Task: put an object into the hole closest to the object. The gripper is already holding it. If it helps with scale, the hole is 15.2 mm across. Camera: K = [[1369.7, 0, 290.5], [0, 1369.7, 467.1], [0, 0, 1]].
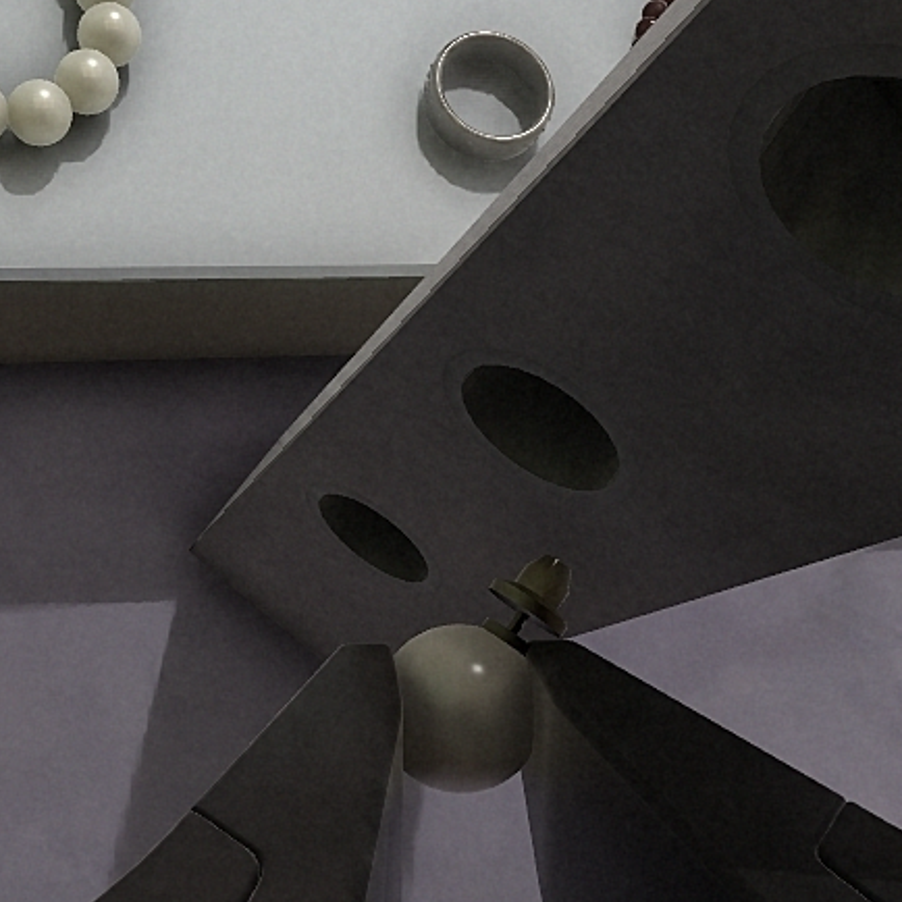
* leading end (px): (560,560)
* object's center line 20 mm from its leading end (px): (415,772)
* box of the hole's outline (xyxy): [461, 364, 619, 490]
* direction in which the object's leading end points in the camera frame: [0.57, -0.81, 0.08]
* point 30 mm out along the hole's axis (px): (330,715)
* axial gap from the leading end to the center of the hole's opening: 10 mm
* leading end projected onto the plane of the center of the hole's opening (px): (620,472)
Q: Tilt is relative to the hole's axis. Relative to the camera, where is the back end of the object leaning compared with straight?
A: Away from the camera
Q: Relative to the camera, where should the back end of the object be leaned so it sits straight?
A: Toward the camera
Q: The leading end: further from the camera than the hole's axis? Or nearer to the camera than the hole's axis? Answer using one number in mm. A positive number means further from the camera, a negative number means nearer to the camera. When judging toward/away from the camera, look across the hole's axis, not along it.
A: -2
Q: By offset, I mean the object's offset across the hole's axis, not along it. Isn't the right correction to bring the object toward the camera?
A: No
